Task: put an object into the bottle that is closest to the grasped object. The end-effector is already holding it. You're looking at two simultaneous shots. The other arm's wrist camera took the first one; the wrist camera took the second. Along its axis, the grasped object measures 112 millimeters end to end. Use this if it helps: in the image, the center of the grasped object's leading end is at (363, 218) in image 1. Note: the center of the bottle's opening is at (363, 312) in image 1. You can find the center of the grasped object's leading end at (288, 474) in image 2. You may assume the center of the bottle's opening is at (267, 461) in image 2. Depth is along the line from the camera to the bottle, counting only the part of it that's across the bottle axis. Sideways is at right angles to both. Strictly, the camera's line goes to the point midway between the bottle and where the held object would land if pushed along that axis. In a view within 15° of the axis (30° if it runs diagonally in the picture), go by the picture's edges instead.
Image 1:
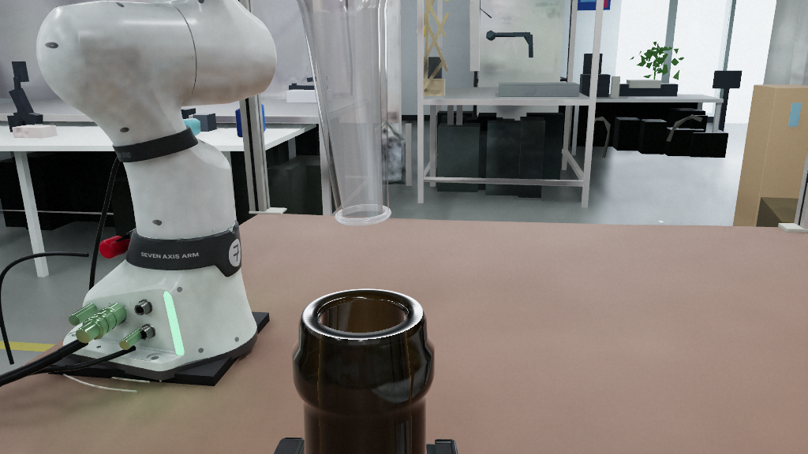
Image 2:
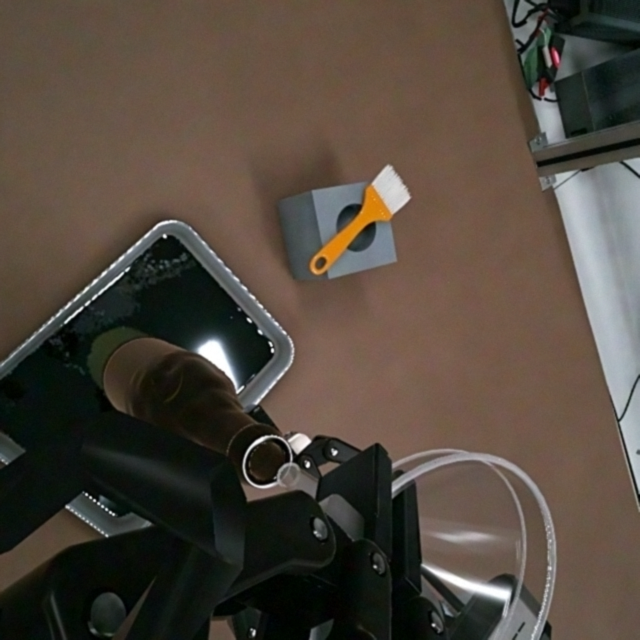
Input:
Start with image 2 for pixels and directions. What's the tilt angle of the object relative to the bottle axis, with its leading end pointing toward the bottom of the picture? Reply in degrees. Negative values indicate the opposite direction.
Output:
-3.9
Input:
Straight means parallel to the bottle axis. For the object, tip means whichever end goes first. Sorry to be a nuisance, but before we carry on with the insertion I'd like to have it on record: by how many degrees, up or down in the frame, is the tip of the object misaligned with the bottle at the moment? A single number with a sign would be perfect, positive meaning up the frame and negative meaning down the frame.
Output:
+3.9°
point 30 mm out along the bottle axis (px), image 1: (359, 183)
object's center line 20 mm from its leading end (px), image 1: (354, 126)
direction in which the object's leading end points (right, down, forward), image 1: [0.07, 0.95, 0.31]
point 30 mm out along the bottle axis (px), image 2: (294, 480)
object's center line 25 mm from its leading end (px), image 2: (311, 496)
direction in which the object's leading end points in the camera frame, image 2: [-0.47, -0.12, 0.87]
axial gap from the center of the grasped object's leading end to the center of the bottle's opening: 22.3 mm
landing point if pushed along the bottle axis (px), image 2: (269, 461)
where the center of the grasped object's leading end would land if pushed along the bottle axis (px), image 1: (366, 312)
